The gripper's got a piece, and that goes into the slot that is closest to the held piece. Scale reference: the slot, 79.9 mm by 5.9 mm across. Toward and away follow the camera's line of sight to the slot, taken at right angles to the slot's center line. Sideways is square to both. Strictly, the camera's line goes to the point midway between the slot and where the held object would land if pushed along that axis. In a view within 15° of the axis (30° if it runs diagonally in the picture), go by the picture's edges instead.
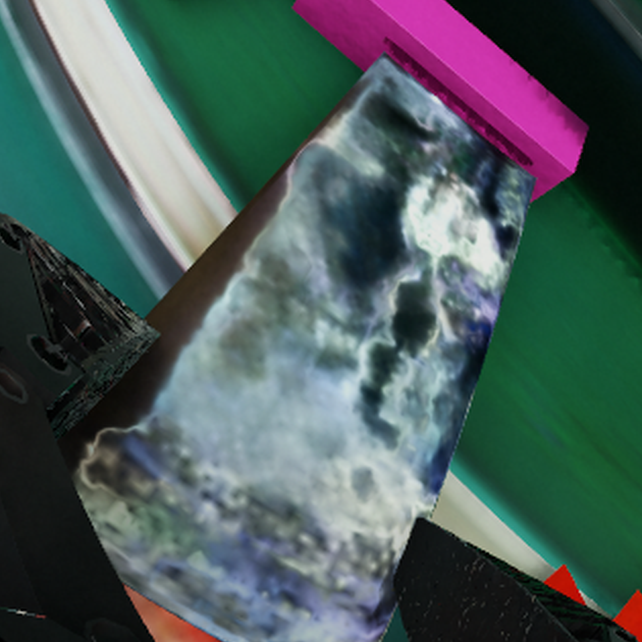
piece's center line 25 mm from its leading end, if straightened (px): [436, 157]
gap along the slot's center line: 9 mm
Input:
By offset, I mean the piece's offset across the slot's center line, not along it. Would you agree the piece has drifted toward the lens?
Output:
Yes
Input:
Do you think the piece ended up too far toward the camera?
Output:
Yes
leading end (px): [460, 117]
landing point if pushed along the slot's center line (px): [468, 105]
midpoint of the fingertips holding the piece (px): [273, 441]
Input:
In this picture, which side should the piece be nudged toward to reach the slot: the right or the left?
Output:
It should be nudged toward the left.
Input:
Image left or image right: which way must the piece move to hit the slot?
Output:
Image left
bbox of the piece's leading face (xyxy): [383, 52, 537, 177]
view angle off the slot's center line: 41.0 degrees
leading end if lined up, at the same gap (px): [450, 116]
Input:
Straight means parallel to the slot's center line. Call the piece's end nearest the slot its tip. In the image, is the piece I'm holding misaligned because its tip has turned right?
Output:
No
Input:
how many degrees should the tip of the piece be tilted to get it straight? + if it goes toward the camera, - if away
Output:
+9.2°
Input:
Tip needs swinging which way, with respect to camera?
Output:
Toward the camera.
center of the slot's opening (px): [458, 104]
